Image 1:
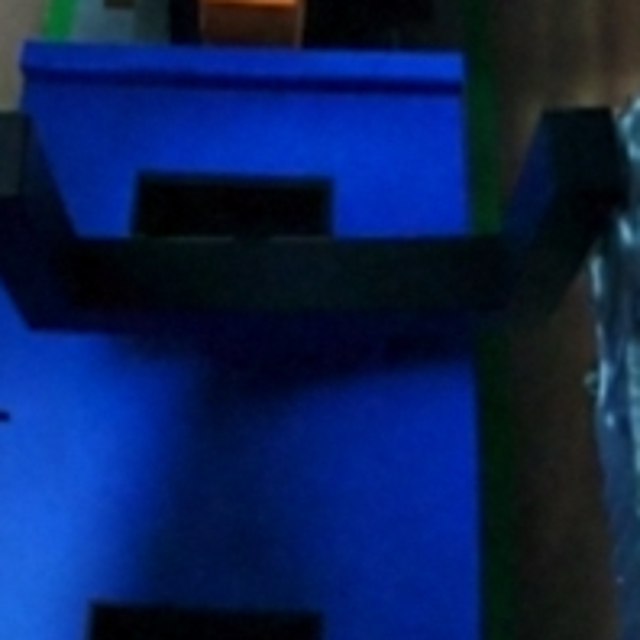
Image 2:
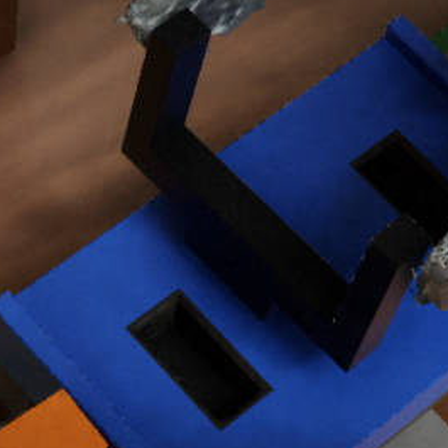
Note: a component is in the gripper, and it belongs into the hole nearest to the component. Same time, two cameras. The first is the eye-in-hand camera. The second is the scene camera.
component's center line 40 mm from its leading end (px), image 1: (286, 171)
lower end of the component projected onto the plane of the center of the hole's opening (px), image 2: (235, 279)
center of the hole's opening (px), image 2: (199, 358)
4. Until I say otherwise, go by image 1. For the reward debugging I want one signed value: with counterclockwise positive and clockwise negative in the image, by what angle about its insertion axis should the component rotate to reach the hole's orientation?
-2°
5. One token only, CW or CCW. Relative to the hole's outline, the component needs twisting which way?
CW
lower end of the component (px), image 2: (236, 275)
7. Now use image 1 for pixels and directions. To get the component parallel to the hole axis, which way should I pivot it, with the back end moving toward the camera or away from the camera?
away
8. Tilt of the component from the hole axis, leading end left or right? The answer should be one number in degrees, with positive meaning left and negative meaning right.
-1
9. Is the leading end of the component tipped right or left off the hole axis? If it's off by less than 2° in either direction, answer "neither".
neither
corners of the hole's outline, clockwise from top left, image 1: (144, 177), (325, 184), (323, 258), (135, 250)
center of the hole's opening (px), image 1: (231, 217)
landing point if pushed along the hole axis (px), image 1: (288, 334)
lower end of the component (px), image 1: (288, 328)
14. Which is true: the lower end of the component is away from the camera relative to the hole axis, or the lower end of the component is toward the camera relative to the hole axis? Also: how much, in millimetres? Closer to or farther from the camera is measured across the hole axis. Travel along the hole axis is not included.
toward, 15.1 mm
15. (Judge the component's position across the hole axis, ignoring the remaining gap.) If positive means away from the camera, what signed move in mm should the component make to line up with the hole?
+15.1 mm
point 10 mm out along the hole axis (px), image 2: (206, 331)
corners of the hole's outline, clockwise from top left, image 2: (133, 328), (178, 296), (264, 388), (220, 422)
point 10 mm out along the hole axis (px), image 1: (228, 175)
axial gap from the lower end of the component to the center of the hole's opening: 1.7 mm
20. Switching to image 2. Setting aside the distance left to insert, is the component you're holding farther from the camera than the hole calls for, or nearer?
Farther
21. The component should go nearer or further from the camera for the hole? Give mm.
Nearer, 16.1 mm.
